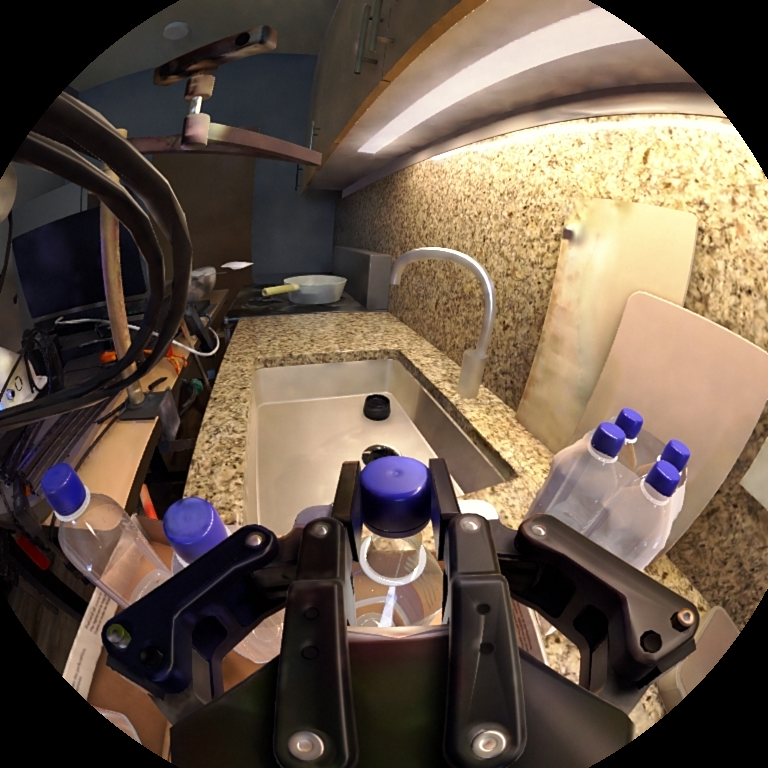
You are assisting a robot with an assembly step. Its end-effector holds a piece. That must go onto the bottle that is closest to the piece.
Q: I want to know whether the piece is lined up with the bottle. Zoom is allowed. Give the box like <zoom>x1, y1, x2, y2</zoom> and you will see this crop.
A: <zoom>320, 440, 470, 590</zoom>
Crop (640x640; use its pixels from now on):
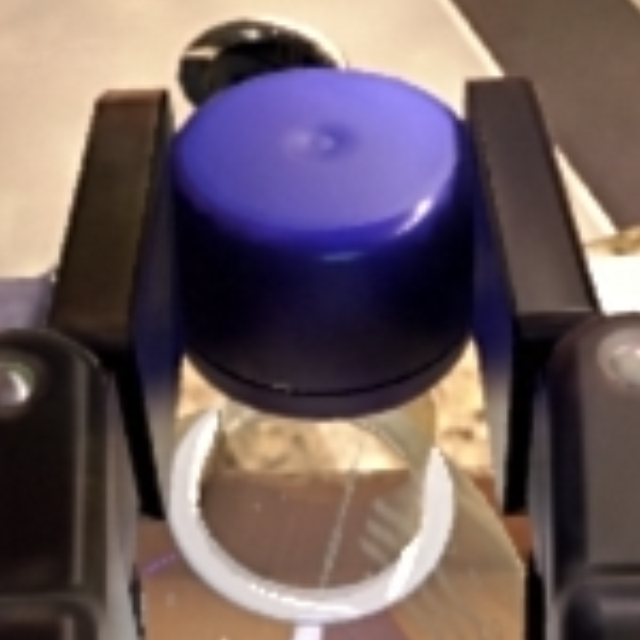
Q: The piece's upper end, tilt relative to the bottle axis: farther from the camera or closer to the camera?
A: farther
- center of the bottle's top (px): [329, 411]
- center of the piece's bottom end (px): [325, 317]
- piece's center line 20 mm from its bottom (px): [321, 157]
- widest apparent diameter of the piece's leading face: 302 px
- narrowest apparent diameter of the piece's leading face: 202 px
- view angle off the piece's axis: 46°
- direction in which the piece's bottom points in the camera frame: [0.04, 0.95, 0.32]
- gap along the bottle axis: 1.44 cm
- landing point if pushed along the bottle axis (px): [310, 396]
